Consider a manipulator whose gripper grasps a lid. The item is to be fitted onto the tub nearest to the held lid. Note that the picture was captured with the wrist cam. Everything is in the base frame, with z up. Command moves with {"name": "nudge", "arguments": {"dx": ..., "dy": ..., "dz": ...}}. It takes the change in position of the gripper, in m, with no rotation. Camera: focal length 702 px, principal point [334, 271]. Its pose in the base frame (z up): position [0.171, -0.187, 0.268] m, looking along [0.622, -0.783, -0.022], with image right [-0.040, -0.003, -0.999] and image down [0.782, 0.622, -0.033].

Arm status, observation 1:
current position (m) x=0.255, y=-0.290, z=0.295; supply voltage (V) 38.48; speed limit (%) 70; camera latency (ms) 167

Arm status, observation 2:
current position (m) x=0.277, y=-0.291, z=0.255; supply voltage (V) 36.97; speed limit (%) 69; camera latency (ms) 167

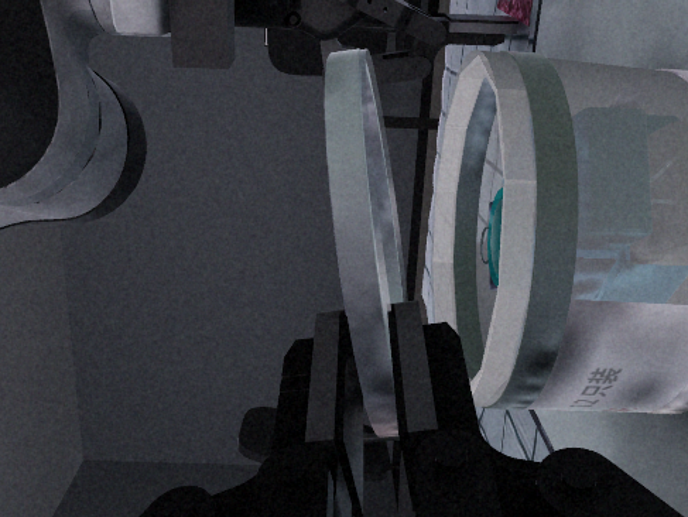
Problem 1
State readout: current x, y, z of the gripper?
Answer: x=0.277, y=-0.291, z=0.255
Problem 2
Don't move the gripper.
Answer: {"name": "nudge", "arguments": {"dx": 0.000, "dy": 0.000, "dz": 0.000}}
